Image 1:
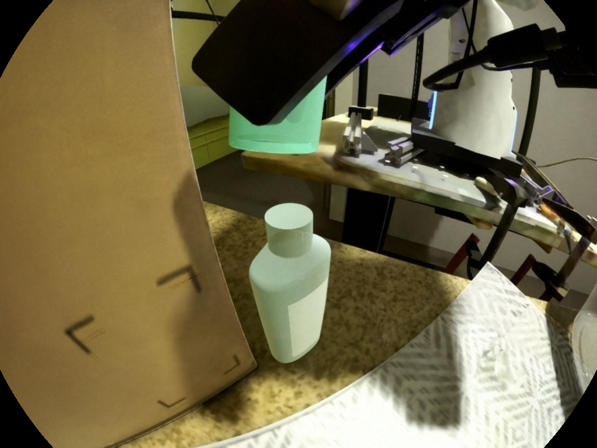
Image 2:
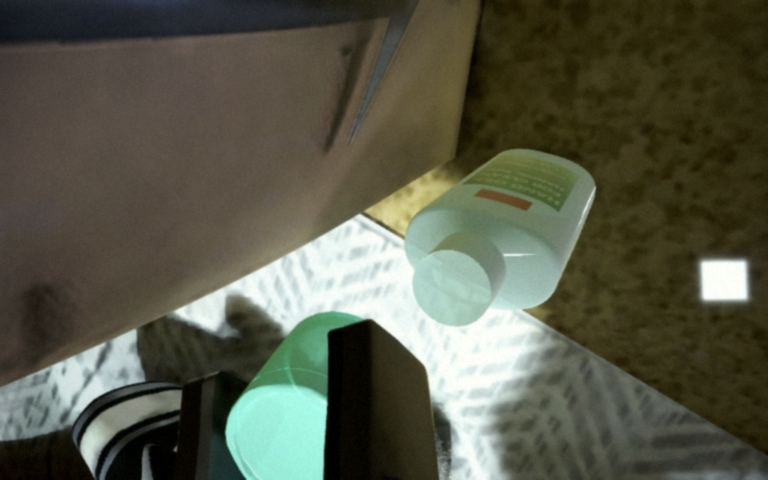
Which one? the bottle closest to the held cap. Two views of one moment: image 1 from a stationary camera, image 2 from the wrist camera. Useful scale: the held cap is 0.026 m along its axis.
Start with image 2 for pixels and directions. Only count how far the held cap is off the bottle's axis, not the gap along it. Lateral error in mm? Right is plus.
-12.0 mm

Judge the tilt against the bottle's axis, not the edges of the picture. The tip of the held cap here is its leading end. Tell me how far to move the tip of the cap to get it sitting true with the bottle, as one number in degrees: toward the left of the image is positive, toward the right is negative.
-10°

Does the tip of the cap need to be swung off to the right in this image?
Yes.

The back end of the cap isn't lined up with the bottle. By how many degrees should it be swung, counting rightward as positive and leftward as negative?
-10°

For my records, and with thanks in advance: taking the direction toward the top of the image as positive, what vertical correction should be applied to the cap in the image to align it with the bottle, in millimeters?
+6.1 mm

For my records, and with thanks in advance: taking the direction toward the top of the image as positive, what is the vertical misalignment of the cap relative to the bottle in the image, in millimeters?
-6.1 mm
